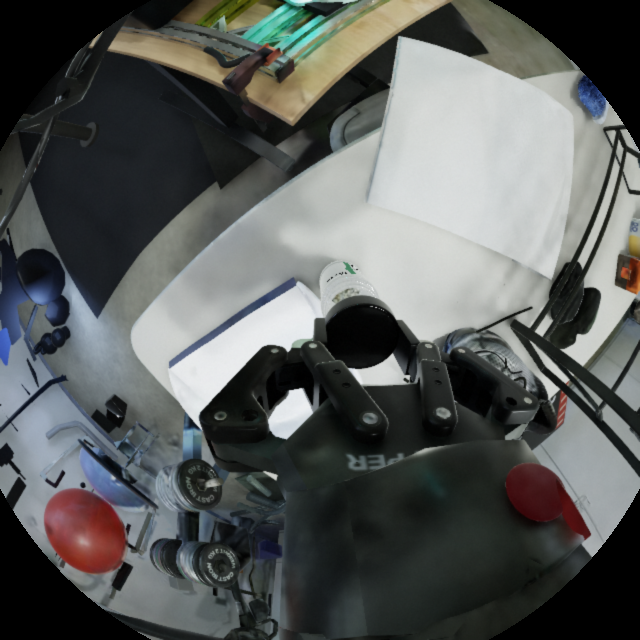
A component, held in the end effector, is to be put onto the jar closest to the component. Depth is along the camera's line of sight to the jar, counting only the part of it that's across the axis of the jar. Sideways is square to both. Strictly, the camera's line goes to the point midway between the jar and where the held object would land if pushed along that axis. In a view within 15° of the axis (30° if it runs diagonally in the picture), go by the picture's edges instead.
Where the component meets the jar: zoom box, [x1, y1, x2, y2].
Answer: [310, 240, 450, 380]
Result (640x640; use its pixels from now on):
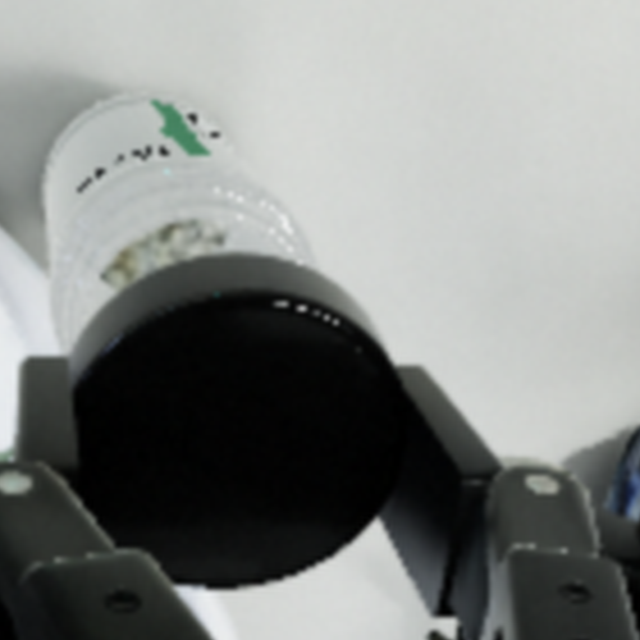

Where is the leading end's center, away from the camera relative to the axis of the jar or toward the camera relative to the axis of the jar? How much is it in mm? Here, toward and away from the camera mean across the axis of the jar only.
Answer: 4.5 mm away

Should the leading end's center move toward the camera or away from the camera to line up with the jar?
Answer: Toward
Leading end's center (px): (226, 406)
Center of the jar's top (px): (198, 330)
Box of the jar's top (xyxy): [66, 202, 325, 449]
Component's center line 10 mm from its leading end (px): (234, 443)
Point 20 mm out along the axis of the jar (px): (216, 378)
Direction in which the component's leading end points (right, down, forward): [0.02, -0.49, 0.87]
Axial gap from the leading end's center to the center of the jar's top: 20.9 mm
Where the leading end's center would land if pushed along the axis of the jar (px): (206, 354)
